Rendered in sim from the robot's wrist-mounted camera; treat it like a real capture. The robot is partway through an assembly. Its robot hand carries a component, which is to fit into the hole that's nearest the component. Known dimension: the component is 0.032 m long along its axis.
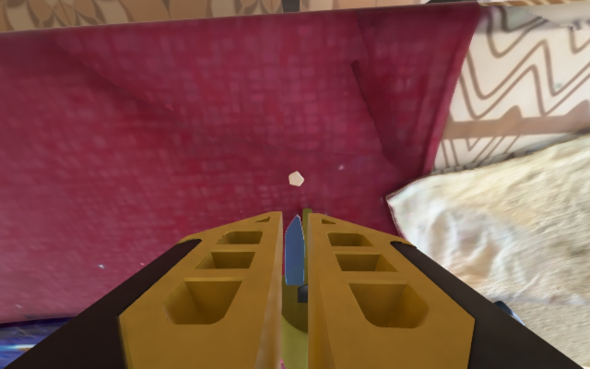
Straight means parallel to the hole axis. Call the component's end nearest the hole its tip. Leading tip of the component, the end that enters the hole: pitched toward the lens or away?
Toward the lens
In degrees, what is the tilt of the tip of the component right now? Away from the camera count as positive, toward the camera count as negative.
-17.3°
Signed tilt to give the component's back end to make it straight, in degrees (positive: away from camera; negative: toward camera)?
-17.3°
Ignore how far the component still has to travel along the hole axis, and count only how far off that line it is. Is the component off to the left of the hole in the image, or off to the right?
It's off to the left.
